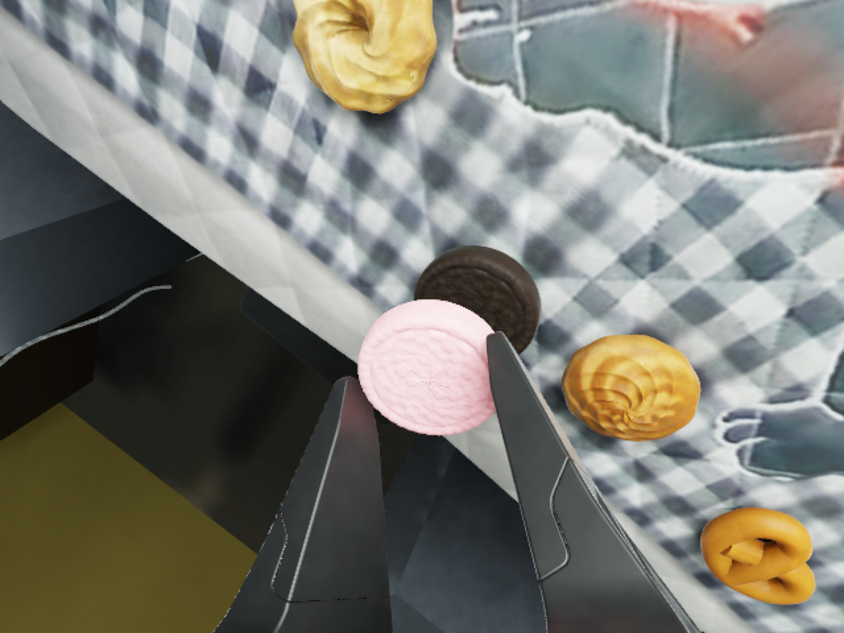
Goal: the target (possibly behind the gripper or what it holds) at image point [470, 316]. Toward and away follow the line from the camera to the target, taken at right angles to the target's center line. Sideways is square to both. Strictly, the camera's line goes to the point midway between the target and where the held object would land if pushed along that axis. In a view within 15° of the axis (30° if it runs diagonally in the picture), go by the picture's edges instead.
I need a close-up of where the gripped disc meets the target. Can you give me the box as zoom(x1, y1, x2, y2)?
zoom(290, 220, 610, 540)
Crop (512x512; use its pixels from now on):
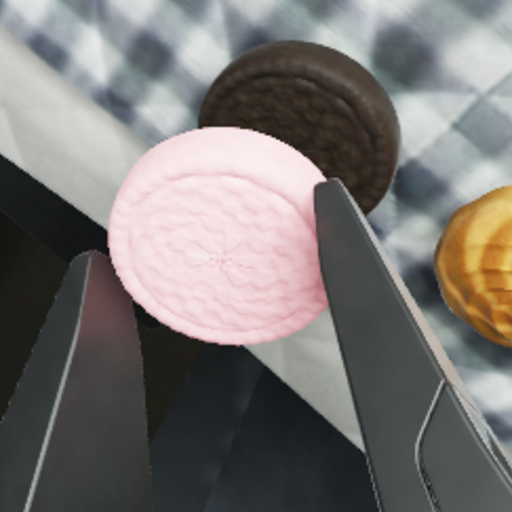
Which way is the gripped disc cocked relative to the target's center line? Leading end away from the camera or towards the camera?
Away
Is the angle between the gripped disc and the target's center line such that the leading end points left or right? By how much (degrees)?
Left, 9.4°
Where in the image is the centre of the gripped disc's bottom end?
(230, 224)
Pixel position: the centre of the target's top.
(288, 154)
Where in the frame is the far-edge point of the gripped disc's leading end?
(191, 299)
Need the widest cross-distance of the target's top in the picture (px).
204 px
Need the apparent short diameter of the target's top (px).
165 px
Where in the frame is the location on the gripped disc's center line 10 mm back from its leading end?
(221, 260)
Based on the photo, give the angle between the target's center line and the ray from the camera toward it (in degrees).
35.6°
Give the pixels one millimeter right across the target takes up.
5.0
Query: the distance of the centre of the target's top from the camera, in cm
14.1 cm
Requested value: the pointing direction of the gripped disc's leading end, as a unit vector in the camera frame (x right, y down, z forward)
[0.18, -0.49, 0.85]
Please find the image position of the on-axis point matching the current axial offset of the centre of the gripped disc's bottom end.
(247, 229)
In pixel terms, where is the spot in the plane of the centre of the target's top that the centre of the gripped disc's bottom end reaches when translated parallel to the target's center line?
(274, 151)
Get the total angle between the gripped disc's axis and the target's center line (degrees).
11.7°
